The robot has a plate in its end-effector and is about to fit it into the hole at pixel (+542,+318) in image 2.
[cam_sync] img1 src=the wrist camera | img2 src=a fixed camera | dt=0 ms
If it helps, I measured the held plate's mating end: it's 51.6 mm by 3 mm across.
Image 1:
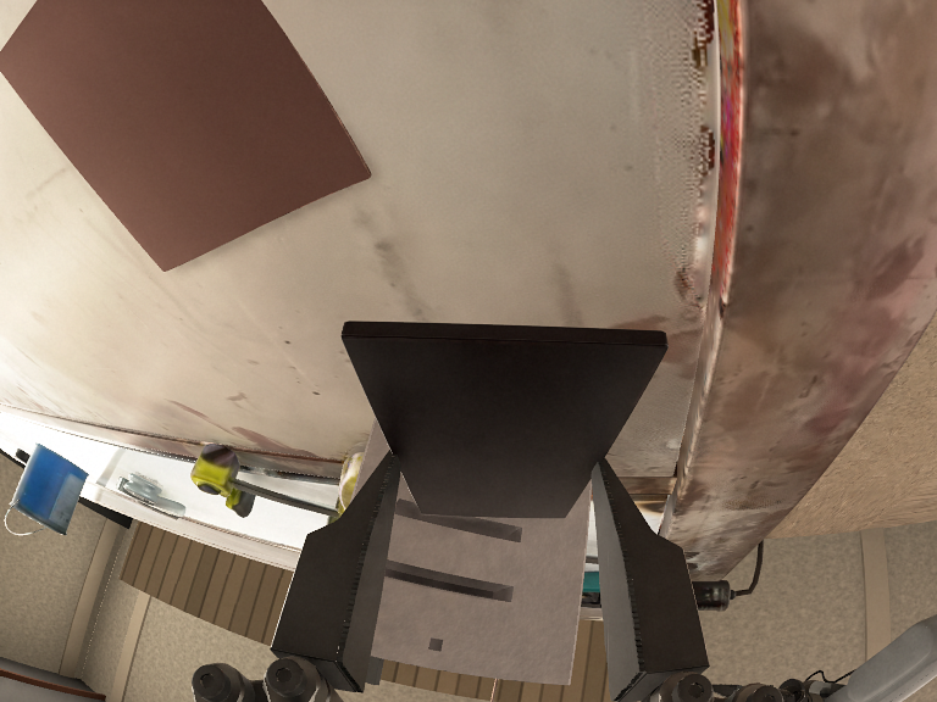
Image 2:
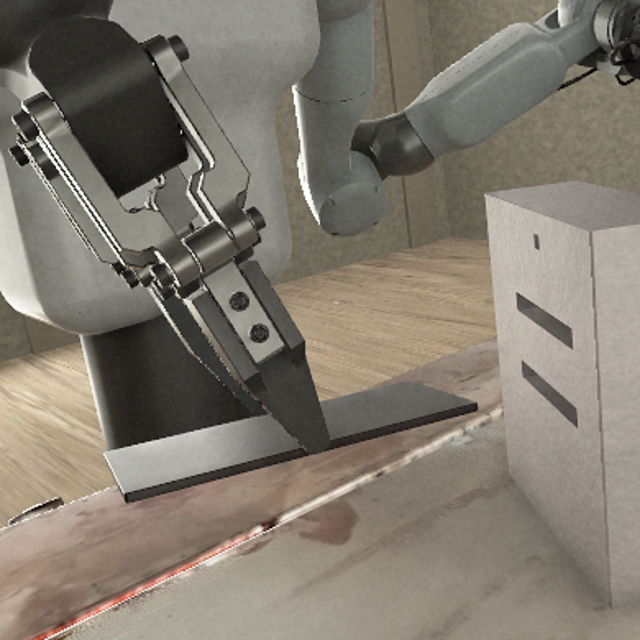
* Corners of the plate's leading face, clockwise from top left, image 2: [409, 380], [478, 402], [479, 411], [410, 387]
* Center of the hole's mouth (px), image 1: [448, 582]
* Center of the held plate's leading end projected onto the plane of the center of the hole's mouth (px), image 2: [541, 376]

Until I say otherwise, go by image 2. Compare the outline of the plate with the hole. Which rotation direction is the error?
Counterclockwise

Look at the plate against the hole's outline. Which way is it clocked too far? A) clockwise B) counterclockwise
B
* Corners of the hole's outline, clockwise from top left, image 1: [383, 558], [513, 586], [511, 602], [379, 574]

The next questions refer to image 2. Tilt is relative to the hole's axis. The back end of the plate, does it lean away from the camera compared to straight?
No

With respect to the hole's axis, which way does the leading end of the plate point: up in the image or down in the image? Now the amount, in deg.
Up, 3°

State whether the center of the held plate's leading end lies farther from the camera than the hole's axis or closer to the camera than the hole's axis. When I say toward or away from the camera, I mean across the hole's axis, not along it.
Farther

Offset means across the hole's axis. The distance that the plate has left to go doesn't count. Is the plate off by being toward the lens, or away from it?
Away from the lens, 11.8 mm.
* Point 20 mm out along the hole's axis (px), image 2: [486, 327]
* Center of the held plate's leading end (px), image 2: [442, 394]
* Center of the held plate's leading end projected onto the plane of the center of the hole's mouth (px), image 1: [468, 533]
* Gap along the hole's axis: 36.8 mm
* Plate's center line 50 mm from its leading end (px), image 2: [306, 428]
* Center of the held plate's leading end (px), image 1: [493, 513]

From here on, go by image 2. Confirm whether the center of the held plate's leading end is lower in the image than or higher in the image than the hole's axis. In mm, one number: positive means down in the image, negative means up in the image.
20.1

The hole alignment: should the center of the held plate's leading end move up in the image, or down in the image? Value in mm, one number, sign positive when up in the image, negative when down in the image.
20.1
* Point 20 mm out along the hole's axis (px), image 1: [458, 577]
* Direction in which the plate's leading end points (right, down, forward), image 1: [0.03, 0.55, 0.83]

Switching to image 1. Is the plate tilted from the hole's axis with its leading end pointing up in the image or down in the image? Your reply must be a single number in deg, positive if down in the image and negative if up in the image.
1

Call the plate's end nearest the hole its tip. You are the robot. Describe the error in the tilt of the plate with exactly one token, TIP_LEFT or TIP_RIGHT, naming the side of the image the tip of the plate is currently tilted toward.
TIP_RIGHT

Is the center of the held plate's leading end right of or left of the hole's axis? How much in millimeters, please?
Right, 8.6 mm
